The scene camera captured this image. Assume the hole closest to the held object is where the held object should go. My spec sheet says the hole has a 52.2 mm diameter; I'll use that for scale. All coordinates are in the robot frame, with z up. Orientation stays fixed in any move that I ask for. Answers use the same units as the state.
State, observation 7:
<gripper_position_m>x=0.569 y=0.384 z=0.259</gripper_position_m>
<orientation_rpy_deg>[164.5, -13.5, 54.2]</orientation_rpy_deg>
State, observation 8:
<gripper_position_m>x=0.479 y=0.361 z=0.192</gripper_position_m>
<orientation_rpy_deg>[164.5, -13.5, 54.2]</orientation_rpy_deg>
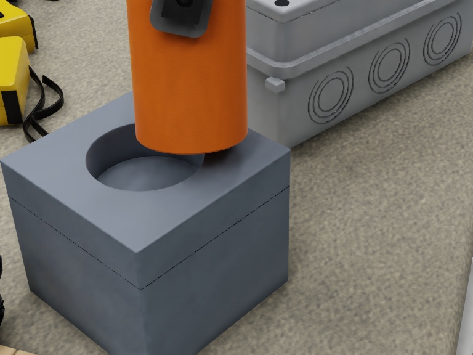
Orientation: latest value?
[164.5, -13.5, 54.2]
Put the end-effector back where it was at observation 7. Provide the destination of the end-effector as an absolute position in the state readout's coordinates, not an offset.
x=0.569 y=0.384 z=0.259
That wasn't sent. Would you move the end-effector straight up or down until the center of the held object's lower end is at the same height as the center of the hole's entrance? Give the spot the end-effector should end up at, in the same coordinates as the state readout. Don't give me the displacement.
x=0.479 y=0.361 z=0.182
